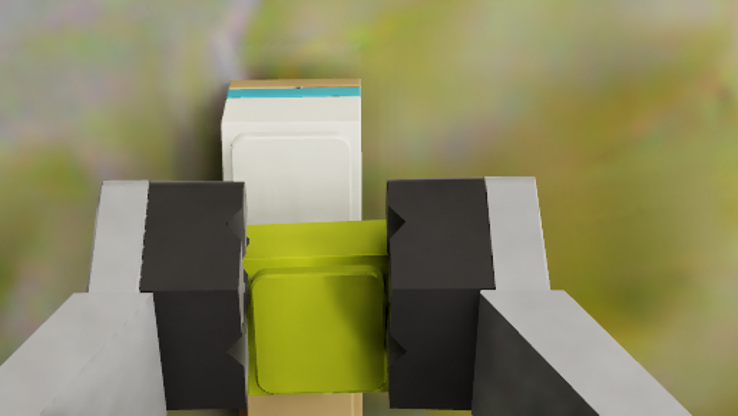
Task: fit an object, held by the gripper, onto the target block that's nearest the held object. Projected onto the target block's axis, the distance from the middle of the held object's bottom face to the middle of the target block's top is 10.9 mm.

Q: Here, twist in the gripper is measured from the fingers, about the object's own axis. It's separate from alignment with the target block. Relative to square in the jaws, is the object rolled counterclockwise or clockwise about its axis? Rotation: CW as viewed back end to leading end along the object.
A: counterclockwise
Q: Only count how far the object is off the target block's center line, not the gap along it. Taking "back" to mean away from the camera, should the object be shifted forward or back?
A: forward
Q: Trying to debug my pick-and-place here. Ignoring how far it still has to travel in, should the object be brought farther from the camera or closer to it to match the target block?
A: Closer
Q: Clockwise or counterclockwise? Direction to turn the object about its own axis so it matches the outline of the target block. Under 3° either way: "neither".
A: neither
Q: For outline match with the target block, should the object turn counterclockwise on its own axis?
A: no
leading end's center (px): (319, 288)
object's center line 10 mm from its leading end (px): (319, 328)
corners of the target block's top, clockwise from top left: (228, 137), (351, 135), (353, 314), (234, 314)
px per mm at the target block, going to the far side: 8.2
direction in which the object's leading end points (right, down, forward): [0.09, -0.38, 0.92]
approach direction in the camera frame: [0.10, -0.37, 0.92]
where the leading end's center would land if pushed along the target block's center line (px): (321, 250)
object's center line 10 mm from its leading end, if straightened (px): (318, 327)
